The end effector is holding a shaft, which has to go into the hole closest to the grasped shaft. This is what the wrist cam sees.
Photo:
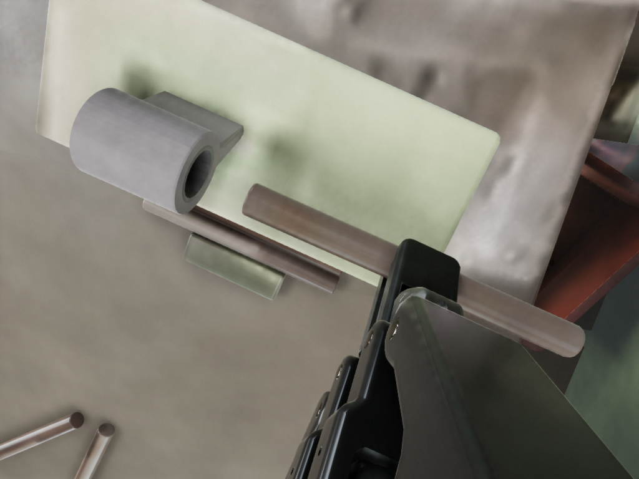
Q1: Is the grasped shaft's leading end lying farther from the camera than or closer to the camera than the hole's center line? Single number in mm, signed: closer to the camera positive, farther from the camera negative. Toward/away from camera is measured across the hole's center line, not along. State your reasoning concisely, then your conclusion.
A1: Leading end at x=248, y=197, hole at x=198, y=174
Gap along the axis ≈ 18.4 mm
Pushed straight in, it lands at x=200, y=176
Its miss has a component of 2.2 px farther from the camera
Scale that way ≈ 1.01 px/mm
Offset = 2.2 / 1.01 = 2.2 mm
Answer: -2.2
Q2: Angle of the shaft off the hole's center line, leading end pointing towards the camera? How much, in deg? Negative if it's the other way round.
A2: 1
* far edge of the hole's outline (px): x=206, y=177
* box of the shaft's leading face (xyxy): [240, 181, 255, 213]
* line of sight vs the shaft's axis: 79 degrees
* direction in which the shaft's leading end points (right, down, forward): [-0.91, -0.41, -0.02]
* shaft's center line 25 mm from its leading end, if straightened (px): x=314, y=227
